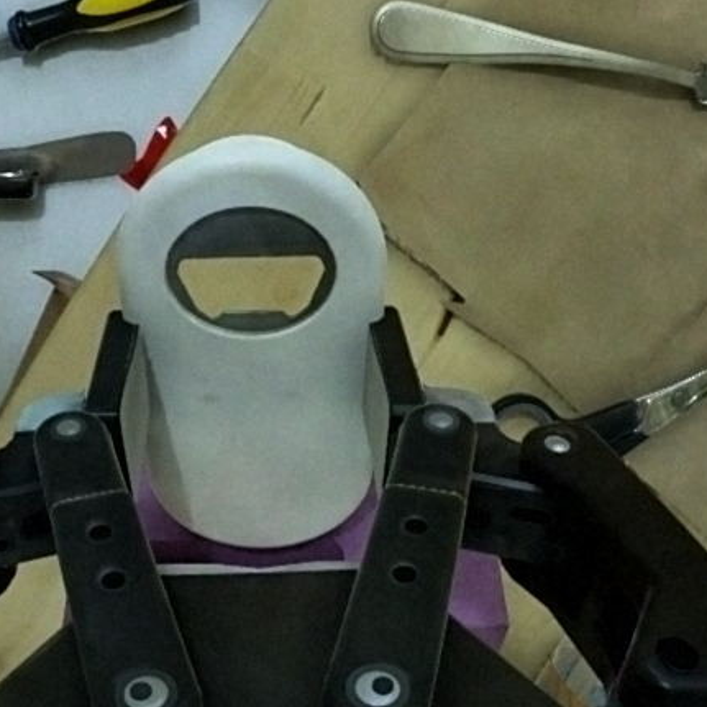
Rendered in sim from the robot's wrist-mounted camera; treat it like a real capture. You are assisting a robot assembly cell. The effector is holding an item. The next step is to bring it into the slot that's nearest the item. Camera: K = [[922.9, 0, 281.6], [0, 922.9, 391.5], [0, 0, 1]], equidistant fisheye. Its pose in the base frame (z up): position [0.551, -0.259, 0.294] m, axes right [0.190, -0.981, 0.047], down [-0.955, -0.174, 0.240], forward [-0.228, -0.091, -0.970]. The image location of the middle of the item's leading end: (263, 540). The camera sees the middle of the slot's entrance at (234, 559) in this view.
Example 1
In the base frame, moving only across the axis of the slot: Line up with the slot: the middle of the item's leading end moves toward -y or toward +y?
+y
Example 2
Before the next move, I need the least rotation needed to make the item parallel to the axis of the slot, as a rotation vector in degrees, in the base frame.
[1, -5, 0]
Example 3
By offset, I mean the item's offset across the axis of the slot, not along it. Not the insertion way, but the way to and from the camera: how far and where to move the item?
5 mm closer to the camera
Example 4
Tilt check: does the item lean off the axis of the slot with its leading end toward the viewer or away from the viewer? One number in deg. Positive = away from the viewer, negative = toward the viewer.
-5
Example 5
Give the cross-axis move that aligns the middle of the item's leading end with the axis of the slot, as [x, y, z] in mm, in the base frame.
[-4.3, 6.3, 4.1]
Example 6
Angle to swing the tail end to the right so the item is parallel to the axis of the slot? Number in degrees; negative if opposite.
0
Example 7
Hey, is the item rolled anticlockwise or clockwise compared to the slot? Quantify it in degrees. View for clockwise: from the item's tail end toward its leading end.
0 degrees
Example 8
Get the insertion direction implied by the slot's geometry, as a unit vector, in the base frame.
[-0.82, -0.20, -0.54]
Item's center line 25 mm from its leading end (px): (259, 470)
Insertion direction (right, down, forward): [0.01, 0.69, 0.73]
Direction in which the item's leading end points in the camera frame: [0.02, 0.74, 0.67]
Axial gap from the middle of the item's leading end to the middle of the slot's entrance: 0 mm
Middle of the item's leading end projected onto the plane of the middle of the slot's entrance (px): (263, 541)
